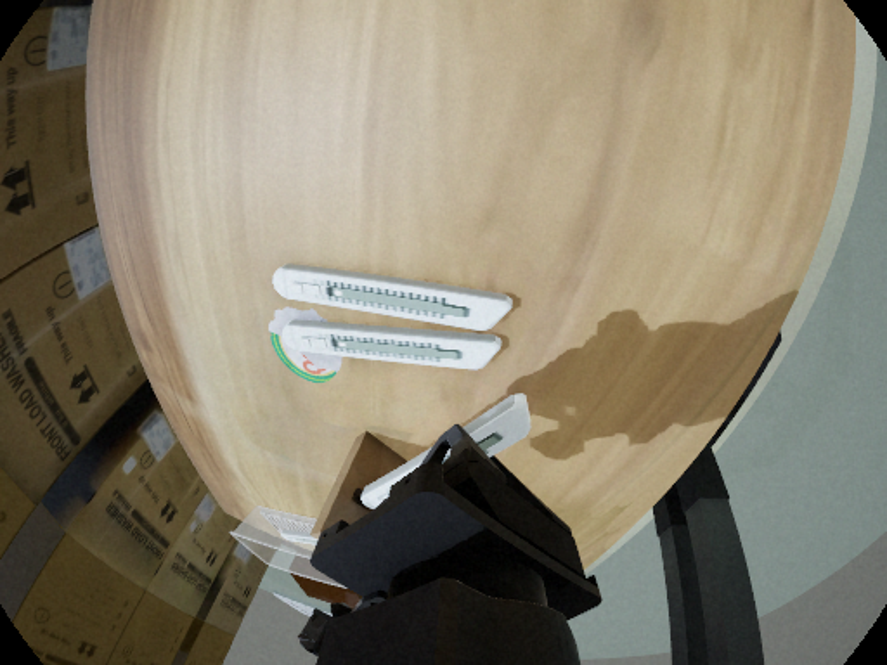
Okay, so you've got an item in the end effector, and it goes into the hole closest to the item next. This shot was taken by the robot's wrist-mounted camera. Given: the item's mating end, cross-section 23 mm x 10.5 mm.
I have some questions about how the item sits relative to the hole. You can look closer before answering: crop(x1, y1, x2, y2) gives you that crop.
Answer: crop(290, 420, 470, 600)
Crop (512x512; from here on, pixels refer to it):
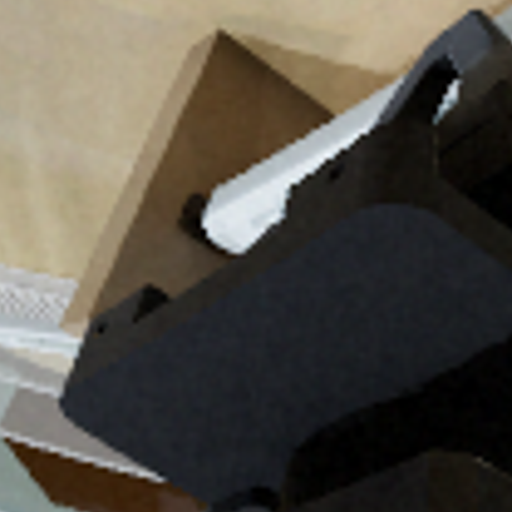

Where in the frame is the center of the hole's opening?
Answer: [220, 231]

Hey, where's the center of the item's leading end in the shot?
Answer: [226, 231]

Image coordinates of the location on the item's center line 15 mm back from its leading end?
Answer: [256, 216]

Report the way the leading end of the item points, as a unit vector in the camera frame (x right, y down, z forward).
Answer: [-0.66, 0.58, 0.47]

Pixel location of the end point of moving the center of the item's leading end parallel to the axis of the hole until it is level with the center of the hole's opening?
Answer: [214, 236]

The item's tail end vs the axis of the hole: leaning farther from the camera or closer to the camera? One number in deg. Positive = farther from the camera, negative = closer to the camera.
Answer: 0.2

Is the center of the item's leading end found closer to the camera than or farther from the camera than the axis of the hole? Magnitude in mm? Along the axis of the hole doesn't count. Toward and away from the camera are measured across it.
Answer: 2.4 mm closer

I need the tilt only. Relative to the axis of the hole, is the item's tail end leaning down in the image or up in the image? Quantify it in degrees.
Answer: 3.6 degrees up

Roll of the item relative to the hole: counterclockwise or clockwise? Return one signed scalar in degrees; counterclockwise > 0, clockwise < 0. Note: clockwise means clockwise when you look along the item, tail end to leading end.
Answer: 1.4
